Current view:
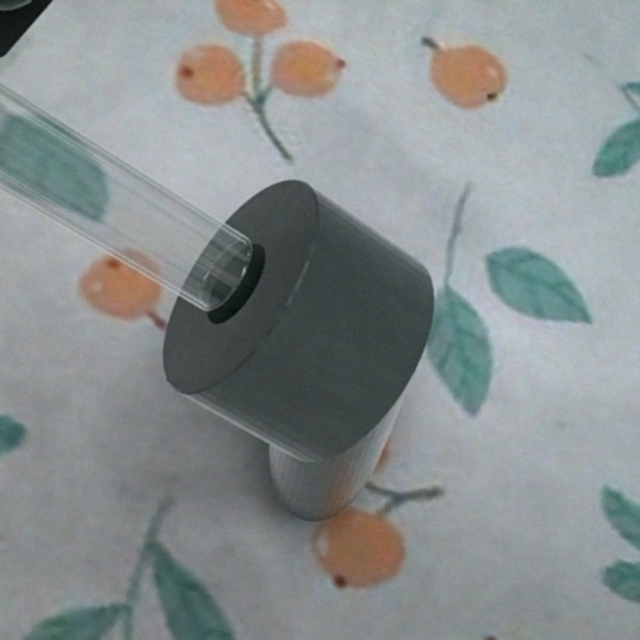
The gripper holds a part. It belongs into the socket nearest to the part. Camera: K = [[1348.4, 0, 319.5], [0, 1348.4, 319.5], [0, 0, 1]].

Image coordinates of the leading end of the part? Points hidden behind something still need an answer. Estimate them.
[225, 274]
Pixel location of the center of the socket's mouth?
[235, 283]
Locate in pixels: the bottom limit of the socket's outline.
[211, 322]
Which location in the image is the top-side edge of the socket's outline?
[260, 244]
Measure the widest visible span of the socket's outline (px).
92
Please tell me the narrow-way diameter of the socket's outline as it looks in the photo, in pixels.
37
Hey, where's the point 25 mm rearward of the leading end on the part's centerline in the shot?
[137, 220]
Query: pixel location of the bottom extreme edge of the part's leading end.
[203, 310]
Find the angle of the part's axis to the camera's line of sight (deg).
67
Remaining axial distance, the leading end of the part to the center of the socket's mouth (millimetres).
4.3 mm
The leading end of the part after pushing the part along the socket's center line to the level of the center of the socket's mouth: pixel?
[240, 283]
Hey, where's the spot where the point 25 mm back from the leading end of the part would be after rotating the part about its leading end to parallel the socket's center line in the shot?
[138, 219]
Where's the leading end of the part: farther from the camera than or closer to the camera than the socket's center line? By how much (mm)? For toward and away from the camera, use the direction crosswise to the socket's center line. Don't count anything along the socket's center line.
2.0 mm closer
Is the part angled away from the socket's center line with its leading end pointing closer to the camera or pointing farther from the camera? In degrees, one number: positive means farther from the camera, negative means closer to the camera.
-1
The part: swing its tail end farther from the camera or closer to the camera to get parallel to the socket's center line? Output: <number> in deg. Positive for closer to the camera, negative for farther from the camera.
1
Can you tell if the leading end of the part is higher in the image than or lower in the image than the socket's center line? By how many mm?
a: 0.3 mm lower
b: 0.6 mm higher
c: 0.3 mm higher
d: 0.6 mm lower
b
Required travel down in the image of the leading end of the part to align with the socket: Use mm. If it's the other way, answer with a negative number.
0.6
